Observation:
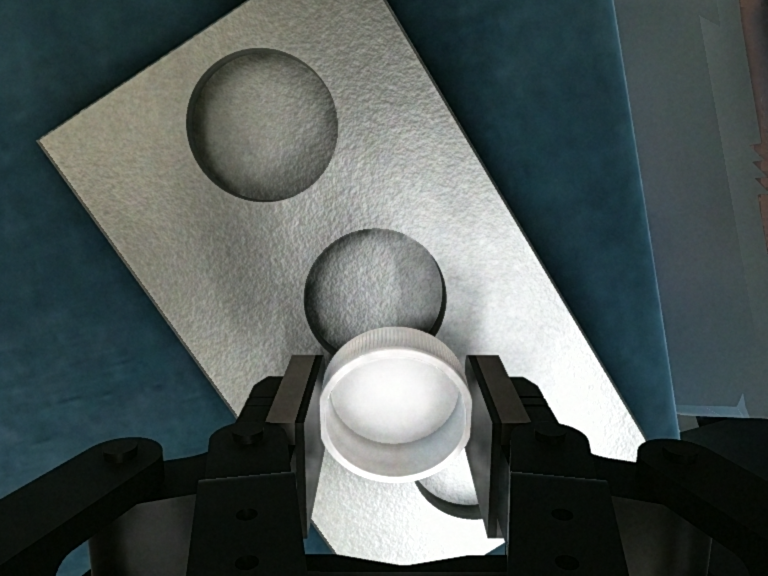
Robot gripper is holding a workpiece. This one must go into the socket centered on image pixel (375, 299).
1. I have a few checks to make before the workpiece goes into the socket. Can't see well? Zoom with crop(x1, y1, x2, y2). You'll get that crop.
crop(200, 116, 660, 576)
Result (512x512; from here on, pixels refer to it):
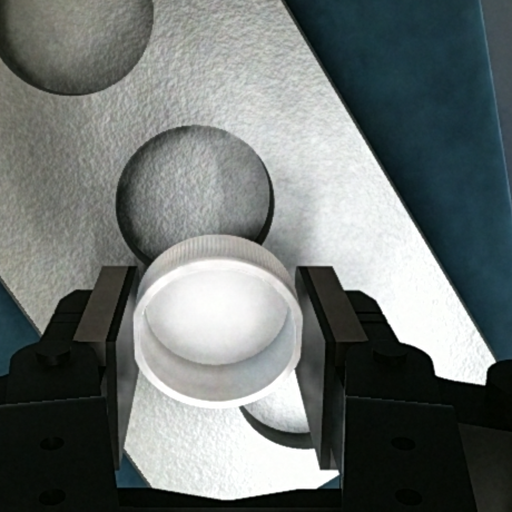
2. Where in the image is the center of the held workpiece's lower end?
(216, 300)
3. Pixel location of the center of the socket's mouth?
(195, 204)
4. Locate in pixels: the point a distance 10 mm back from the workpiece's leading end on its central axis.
(217, 328)
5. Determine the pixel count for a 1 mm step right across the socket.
4.8
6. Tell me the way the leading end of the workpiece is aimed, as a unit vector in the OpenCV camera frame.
[0.00, -0.39, 0.92]
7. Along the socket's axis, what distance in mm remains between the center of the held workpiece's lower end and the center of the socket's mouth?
Unclear from nearly end-on: about 4 to 21 mm. A look from the side would help.
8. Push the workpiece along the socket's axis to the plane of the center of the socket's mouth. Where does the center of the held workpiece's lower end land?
(213, 286)
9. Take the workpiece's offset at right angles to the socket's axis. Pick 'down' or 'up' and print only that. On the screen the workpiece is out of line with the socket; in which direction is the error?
down
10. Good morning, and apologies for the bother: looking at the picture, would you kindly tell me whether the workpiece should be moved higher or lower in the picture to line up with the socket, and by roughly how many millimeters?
Higher, by 17.7 mm
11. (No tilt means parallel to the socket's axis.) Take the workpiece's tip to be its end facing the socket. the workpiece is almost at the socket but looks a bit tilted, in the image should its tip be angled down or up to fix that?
its tip should be angled down.
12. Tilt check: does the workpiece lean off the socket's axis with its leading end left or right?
right
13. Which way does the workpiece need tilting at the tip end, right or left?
Left
